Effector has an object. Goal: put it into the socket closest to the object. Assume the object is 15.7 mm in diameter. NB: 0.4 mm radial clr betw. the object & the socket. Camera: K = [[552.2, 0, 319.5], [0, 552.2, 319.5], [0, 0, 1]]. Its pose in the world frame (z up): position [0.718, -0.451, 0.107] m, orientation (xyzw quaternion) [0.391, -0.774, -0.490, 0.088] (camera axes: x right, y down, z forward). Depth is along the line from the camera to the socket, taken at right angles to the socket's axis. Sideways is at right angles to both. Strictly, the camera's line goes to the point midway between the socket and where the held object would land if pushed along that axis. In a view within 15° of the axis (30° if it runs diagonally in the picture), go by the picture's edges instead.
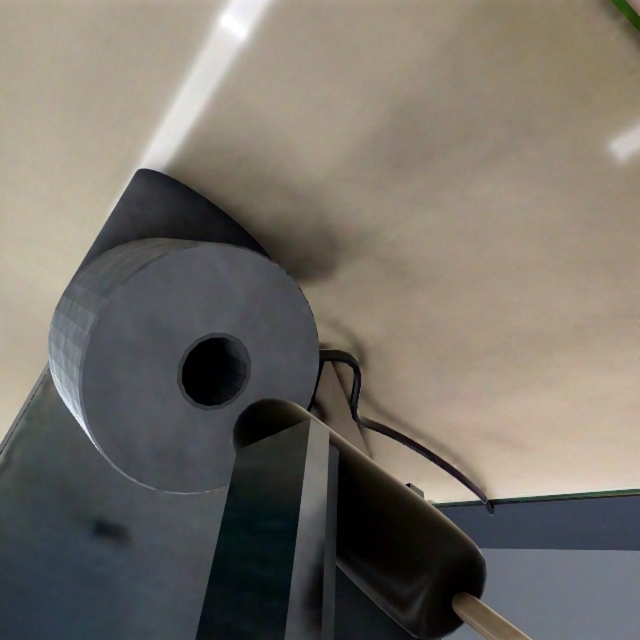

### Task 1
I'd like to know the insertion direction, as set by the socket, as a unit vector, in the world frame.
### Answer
[0.04, 0.92, -0.39]

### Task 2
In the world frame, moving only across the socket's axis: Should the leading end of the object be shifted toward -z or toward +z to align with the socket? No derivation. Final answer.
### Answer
-z

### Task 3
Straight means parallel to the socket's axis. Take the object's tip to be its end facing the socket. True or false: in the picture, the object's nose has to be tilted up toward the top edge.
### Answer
False

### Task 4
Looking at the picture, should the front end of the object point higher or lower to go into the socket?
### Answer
lower

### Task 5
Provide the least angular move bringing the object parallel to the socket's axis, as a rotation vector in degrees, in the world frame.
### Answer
[5, 0, 0]

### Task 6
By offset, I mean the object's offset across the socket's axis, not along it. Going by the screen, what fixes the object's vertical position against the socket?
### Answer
Bring it higher

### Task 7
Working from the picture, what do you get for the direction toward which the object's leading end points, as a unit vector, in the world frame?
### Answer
[0.04, 0.88, -0.47]
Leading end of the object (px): (260, 427)
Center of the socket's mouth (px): (215, 371)
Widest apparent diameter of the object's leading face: 69 px
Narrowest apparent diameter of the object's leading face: 55 px
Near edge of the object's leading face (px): (235, 413)
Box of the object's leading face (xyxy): [228, 395, 290, 458]
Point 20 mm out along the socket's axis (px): (255, 393)
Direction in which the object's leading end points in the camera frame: [-0.52, -0.22, 0.83]

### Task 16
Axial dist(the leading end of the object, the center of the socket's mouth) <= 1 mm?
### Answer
No
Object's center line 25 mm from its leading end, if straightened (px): (335, 475)
